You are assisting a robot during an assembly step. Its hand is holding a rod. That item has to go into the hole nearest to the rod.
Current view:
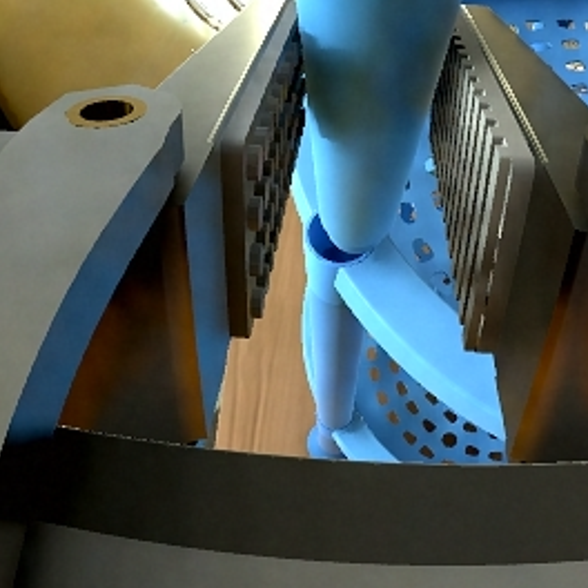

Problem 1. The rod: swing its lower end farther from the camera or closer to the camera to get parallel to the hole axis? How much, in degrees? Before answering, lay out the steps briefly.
If it were straight, the rod would be seen about 29° from end-on
It's seen about 15° from end-on
Its tail end leans 29 - 15 = 14° closer to the camera, so its lower end points farther from the camera
Answer: closer, 14°
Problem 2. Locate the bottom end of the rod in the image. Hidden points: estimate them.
(356, 226)
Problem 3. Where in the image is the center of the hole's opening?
(340, 233)
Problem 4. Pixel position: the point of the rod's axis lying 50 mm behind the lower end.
(361, 171)
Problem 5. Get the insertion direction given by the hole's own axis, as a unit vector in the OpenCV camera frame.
[-0.01, 0.56, 0.83]
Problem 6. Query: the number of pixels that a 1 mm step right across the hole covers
3.3
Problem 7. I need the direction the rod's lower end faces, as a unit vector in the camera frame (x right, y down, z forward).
[0.00, 0.33, 0.94]
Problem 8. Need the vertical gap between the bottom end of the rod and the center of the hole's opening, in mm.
4.4 mm
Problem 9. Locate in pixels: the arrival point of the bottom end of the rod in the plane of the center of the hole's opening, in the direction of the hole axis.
(355, 233)
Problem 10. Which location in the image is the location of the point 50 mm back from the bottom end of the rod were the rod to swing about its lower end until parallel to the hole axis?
(363, 122)
